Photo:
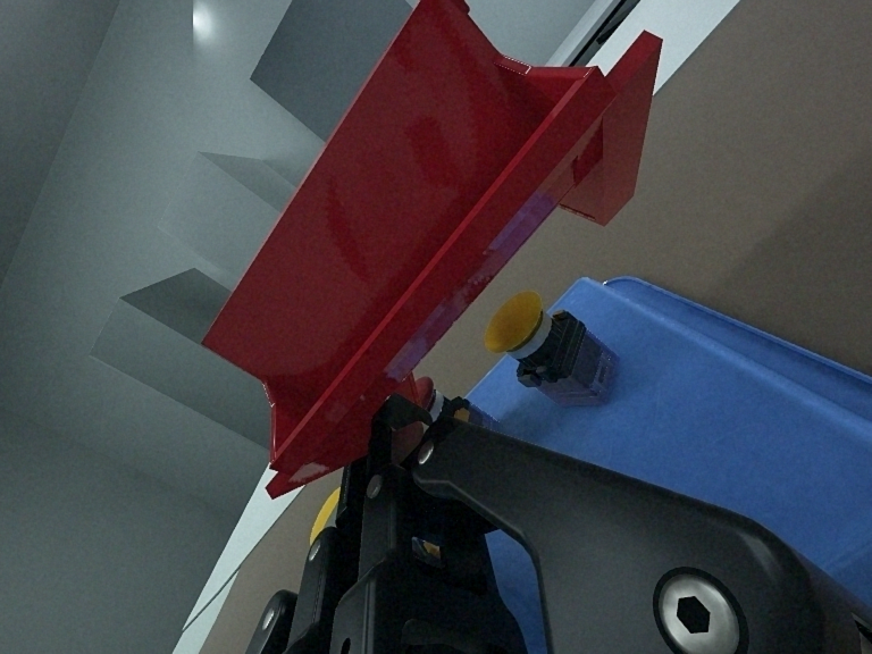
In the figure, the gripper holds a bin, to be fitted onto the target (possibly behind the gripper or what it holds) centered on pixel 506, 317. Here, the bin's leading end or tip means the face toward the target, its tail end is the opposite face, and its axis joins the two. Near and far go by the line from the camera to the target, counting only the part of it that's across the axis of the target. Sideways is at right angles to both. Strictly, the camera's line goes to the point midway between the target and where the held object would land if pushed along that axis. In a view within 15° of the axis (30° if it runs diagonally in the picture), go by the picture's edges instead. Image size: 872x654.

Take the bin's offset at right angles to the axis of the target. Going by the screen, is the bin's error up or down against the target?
The error is up on the screen.
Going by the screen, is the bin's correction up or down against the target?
The correction is down on the screen.
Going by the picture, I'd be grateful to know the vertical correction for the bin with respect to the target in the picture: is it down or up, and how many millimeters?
Down, 4.9 mm
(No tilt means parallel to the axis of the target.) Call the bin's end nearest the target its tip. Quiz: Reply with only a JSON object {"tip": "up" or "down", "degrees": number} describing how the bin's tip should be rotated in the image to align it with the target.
{"tip": "down", "degrees": 1.7}
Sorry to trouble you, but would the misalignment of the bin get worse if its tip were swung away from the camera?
Yes
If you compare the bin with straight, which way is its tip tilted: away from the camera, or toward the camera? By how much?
Away from the camera, 12.7 degrees
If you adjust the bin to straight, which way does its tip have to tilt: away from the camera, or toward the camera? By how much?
Toward the camera, 12.7 degrees
